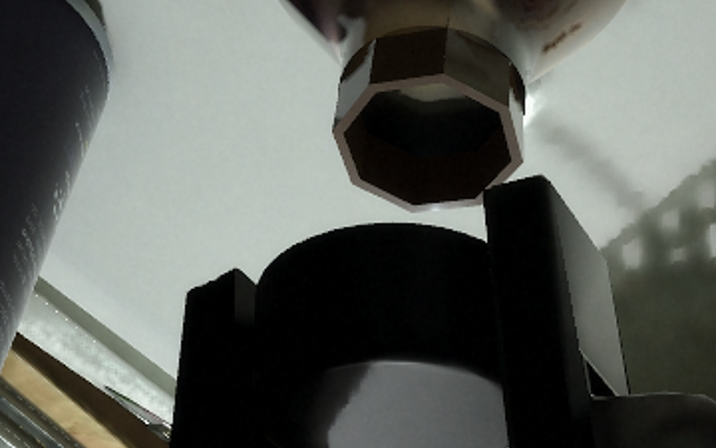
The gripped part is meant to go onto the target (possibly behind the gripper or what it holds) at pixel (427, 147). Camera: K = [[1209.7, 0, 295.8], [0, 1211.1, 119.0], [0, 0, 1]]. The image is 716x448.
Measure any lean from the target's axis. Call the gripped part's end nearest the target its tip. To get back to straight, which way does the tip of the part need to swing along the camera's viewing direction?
Away from the camera
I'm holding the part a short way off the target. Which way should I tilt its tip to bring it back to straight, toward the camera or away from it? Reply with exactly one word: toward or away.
away
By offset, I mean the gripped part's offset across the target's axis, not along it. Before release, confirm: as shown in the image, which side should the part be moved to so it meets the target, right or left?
Right
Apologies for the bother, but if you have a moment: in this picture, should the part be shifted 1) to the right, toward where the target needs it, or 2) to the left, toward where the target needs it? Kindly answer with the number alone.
1
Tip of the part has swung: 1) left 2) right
1
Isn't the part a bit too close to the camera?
Yes
